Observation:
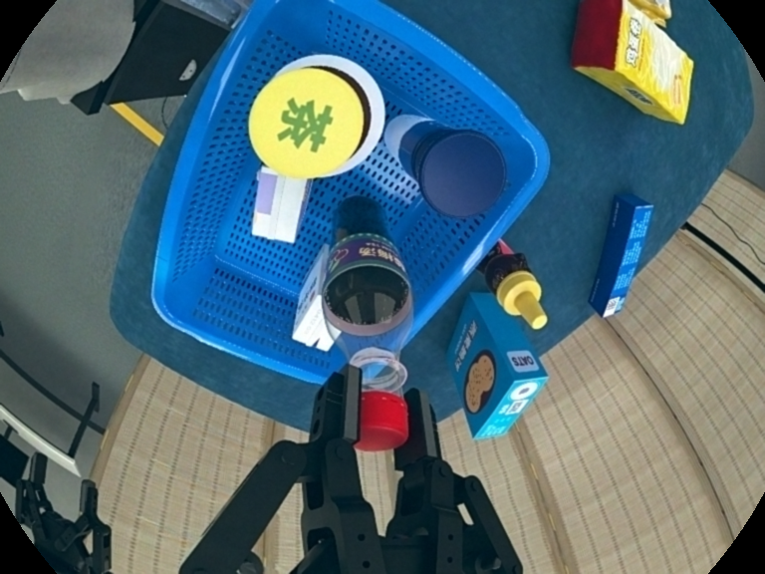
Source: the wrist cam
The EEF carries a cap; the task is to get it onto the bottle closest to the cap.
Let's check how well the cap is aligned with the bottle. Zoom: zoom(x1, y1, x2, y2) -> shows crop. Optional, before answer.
zoom(320, 360, 420, 460)
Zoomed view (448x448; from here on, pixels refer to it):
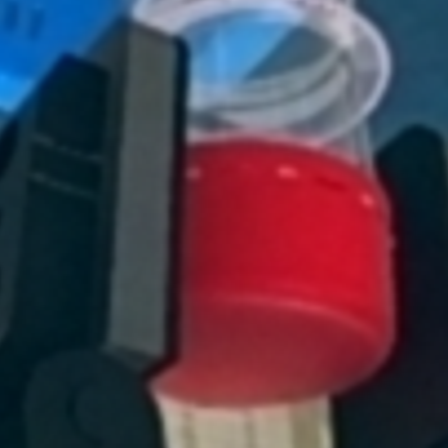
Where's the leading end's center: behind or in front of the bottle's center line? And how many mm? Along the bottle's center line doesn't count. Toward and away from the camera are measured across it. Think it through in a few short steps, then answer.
Leading end at (243, 216), bottle at (263, 202)
Gap along the axis ≈ 3.5 mm
Pushed straight on, it lands at (240, 189)
Its miss has a component of 15.3 px toward the viewer
Scale that way ≈ 4.79 px/mm
Offset = 15.3 / 4.79 = 3.2 mm
Answer: 3.2 mm in front
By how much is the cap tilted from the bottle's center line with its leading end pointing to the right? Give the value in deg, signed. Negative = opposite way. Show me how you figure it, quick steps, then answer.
Leading end at (243, 216)
10 mm back along its center line: (243, 298)
If it were straight, that would be at (252, 297)
The difference has a component of 9.1 px to the left
At about 9.88 px/mm, that's 9.1 / 9.88 = 0.9 mm
Its tail end leans asin(0.9 / 10) = 5° that way, so its leading end points to the right
Answer: 5
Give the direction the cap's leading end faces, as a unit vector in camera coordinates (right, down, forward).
[-0.01, -0.59, 0.81]
